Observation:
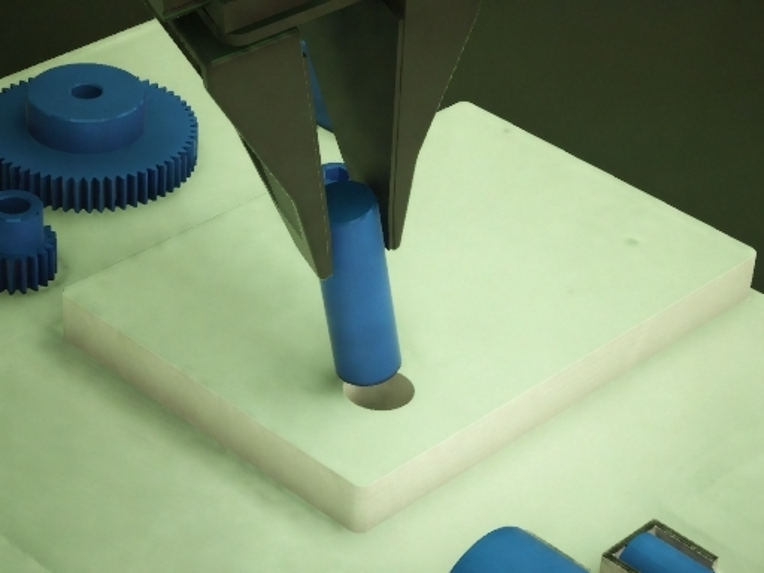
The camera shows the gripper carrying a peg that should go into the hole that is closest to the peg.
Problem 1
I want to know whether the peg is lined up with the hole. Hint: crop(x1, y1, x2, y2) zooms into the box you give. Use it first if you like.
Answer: crop(280, 160, 600, 480)
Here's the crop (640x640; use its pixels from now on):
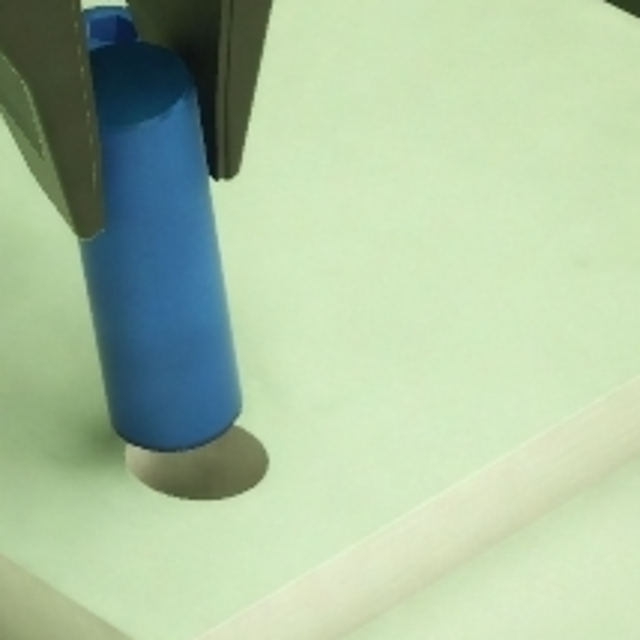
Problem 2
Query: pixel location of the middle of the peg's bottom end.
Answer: (176, 408)
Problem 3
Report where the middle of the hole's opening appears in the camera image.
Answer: (197, 457)
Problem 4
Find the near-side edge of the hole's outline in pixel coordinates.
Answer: (194, 499)
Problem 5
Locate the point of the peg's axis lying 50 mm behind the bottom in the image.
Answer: (122, 83)
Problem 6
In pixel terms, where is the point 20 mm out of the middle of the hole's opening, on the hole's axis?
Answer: (208, 318)
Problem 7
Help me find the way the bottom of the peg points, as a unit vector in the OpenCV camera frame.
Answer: [0.12, 0.75, 0.65]
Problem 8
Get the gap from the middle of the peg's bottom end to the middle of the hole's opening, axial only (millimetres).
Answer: 4 mm
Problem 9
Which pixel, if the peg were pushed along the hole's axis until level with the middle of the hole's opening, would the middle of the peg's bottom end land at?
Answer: (174, 439)
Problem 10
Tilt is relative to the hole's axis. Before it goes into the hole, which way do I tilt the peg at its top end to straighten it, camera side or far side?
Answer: Far side
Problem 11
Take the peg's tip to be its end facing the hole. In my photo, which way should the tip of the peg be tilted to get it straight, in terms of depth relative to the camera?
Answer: Toward the camera
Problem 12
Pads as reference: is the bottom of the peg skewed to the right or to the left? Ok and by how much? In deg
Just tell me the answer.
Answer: right, 1°
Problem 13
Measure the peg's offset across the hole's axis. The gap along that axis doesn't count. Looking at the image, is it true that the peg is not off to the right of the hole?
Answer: Yes
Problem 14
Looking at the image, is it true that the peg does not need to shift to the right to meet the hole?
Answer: No
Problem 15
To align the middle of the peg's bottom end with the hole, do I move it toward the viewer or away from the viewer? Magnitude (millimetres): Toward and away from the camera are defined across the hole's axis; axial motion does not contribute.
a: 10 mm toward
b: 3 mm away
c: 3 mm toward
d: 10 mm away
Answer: c
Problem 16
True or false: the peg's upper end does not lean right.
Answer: true
